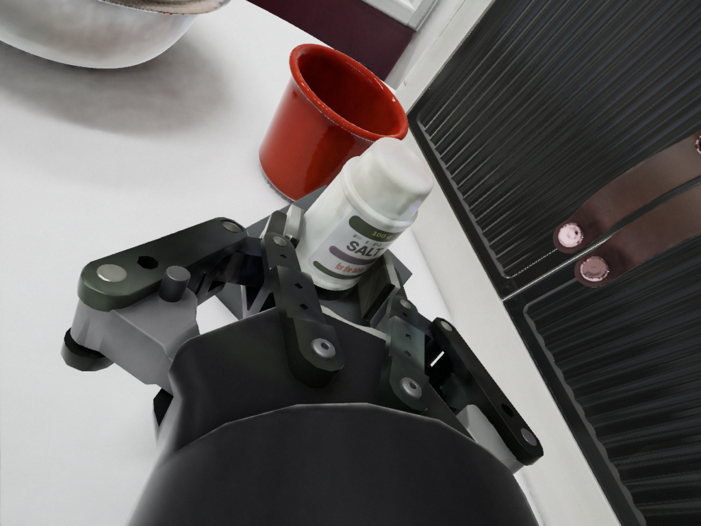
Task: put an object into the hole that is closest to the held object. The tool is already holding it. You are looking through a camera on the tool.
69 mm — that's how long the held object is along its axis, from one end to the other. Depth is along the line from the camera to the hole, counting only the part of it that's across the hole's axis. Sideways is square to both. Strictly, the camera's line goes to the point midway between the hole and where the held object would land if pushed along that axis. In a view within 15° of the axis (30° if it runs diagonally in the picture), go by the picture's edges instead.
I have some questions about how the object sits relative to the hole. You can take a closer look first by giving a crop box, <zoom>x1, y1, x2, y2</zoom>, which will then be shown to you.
<zoom>200, 120, 440, 360</zoom>
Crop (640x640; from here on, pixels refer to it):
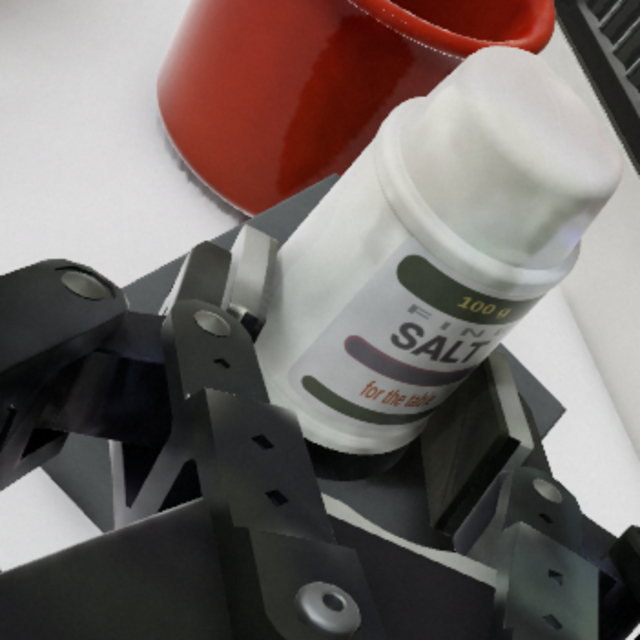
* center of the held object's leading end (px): (335, 355)
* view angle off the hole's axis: 44°
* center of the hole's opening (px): (318, 380)
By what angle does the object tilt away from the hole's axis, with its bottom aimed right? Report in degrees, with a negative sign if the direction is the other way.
0
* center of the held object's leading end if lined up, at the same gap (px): (337, 357)
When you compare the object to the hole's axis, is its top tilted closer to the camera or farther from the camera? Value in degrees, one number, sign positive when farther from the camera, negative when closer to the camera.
0
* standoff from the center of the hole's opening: 8 mm
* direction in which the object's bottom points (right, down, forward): [-0.51, 0.52, 0.68]
